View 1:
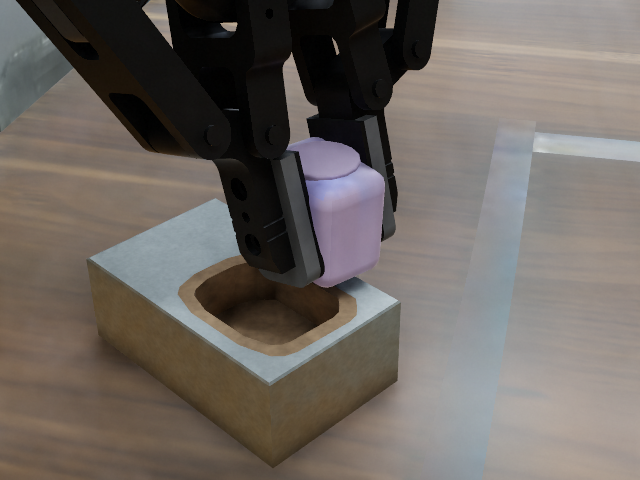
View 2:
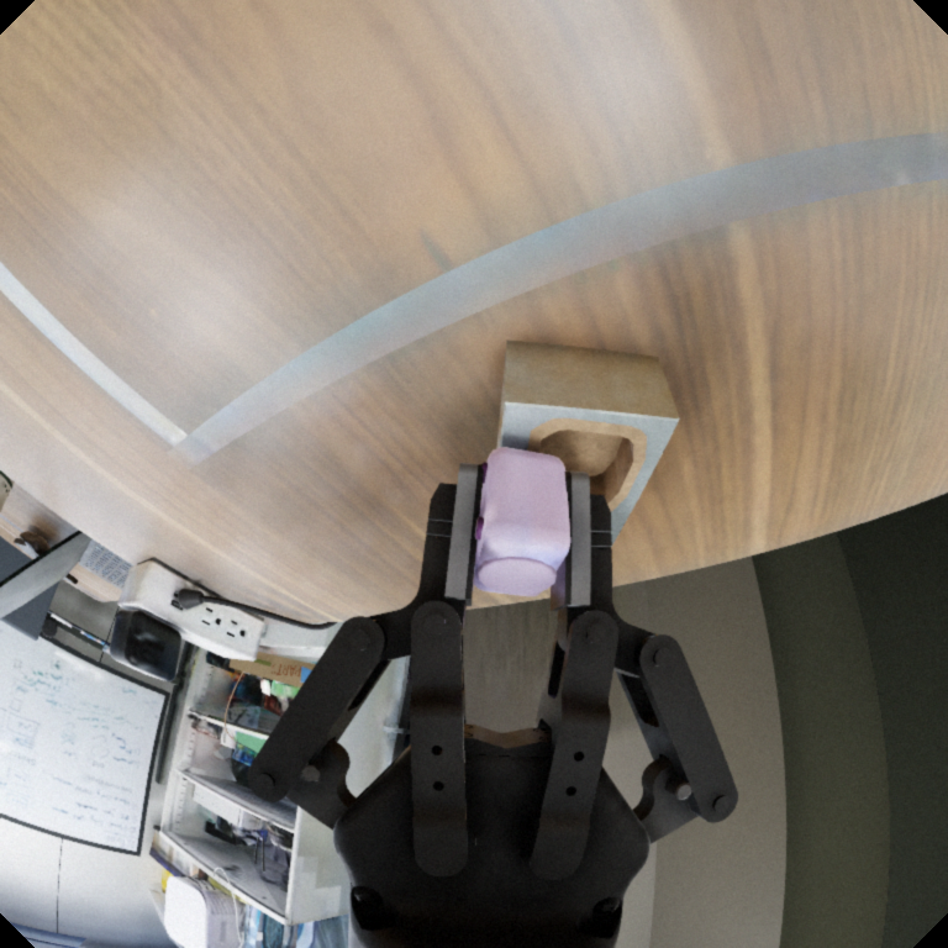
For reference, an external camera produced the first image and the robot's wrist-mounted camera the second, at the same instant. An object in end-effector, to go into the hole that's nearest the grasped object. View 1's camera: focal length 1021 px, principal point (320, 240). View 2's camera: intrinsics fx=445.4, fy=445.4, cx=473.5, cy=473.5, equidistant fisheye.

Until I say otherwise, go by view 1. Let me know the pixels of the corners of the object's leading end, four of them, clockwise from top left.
(261, 247), (313, 224), (378, 269), (325, 295)

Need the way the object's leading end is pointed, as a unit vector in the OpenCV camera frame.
[-0.01, 0.83, 0.56]

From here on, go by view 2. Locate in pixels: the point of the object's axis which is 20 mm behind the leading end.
(517, 536)

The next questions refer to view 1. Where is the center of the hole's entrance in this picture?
(264, 299)

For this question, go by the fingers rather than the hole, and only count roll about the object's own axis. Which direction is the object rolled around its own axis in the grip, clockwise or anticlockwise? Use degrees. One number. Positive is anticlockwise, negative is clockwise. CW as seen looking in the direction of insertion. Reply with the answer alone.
-6

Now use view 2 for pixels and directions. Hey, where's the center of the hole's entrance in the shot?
(581, 474)

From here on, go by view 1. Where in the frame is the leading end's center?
(319, 258)

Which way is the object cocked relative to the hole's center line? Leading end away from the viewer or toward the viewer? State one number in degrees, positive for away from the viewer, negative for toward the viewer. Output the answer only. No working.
1

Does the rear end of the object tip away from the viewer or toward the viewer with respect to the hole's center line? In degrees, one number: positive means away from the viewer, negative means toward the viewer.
-1

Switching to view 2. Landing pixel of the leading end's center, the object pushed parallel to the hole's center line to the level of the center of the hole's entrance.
(518, 466)

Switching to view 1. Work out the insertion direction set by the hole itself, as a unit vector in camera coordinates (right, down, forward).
[0.01, 0.84, 0.55]

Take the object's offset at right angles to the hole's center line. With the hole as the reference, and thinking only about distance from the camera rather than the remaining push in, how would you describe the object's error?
Further from the camera than the target

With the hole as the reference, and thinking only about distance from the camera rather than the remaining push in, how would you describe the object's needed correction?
Closer to the camera

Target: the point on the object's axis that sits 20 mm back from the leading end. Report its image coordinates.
(319, 199)

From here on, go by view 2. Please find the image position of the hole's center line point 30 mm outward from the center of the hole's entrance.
(588, 558)

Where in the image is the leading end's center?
(518, 479)

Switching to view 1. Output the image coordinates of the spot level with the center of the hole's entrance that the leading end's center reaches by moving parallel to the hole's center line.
(319, 272)

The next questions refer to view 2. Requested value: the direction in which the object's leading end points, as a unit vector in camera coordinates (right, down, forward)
[0.07, -0.77, 0.63]
